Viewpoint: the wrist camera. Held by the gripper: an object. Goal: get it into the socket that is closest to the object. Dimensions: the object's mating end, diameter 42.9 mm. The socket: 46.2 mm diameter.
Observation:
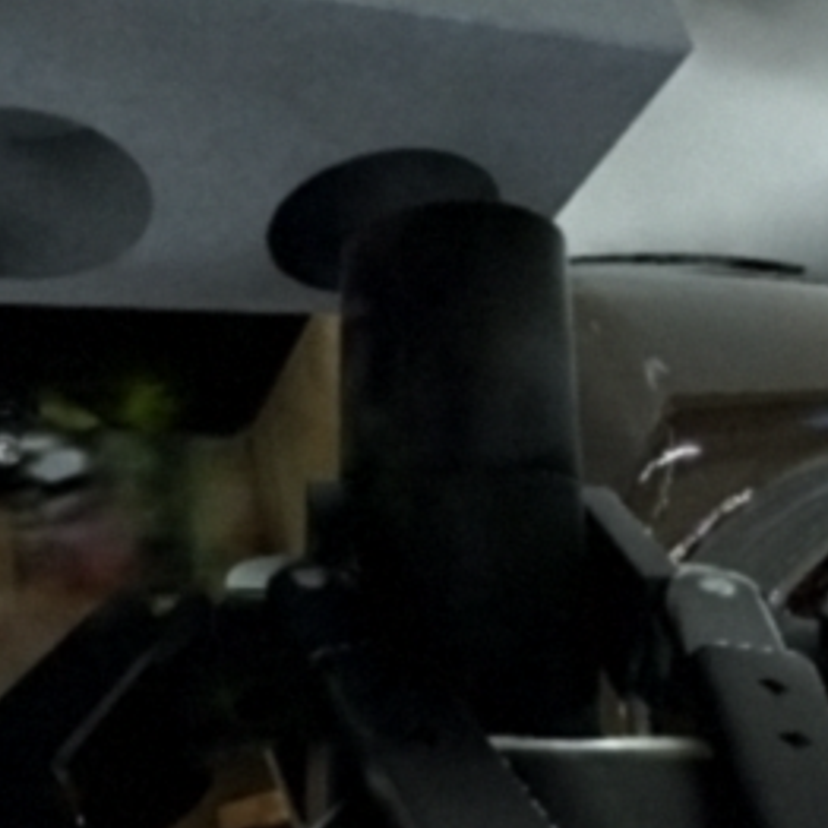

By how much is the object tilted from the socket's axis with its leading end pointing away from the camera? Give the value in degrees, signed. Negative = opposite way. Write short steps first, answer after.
If it were straight, the object would be seen about 58° from end-on
It's seen about 65° from end-on
Its rear end leans 65 - 58 = 7° further from the camera, so its leading end points nearer to the camera
=> -7
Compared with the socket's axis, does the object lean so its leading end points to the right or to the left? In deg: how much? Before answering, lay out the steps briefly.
Leading end at [451, 253]
50 mm back along its center line: [458, 511]
If it were straight, that would be at [510, 497]
The difference has a component of 52.7 px to the left
At about 5.81 px/mm, that's 52.7 / 5.81 = 9.1 mm
Its rear end leans asin(9.1 / 50) = 10° that way, so its leading end points to the right
=> right, 10 degrees
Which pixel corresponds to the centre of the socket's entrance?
[383, 229]
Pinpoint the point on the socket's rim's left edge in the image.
[270, 257]
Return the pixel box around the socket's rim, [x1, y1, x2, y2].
[266, 148, 500, 293]
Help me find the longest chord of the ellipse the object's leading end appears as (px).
227 px
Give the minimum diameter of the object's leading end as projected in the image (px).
98 px
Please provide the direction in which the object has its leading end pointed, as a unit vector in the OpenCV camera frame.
[0.01, -0.97, 0.26]
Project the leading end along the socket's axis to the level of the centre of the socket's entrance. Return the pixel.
[443, 219]
